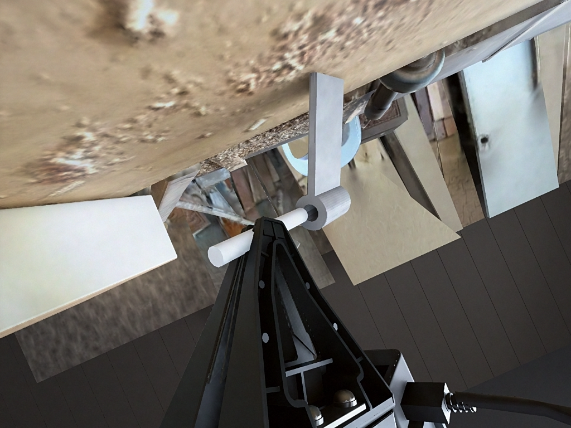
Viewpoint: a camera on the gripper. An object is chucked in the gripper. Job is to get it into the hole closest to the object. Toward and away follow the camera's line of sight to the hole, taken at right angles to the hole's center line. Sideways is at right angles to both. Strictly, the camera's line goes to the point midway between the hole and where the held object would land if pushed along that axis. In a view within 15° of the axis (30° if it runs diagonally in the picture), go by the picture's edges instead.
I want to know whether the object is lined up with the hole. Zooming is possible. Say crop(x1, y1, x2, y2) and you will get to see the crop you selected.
crop(270, 170, 370, 270)
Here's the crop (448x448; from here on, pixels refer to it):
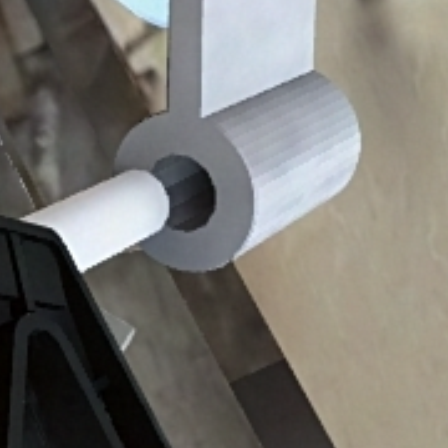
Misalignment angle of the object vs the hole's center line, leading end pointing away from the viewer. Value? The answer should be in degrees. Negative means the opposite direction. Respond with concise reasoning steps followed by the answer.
If it were straight, the object would be seen about 36° from end-on
It's seen about 34° from end-on
Its rear end leans 36 - 34 = 2° toward the viewer, so its leading end points away from the viewer
=> 2
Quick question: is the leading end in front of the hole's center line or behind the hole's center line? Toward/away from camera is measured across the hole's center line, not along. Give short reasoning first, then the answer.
Leading end at [139, 202], hole at [180, 193]
Gap along the axis ≈ 2.7 mm
Pushed straight in, it lands at [151, 196]
Its miss has a component of 27.6 px away from the viewer
Scale that way ≈ 7.03 px/mm
Offset = 27.6 / 7.03 = 3.9 mm
=> behind
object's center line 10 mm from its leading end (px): [93, 224]
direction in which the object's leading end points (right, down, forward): [0.55, -0.24, 0.80]
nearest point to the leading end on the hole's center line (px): [169, 199]
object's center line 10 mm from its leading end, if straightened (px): [92, 225]
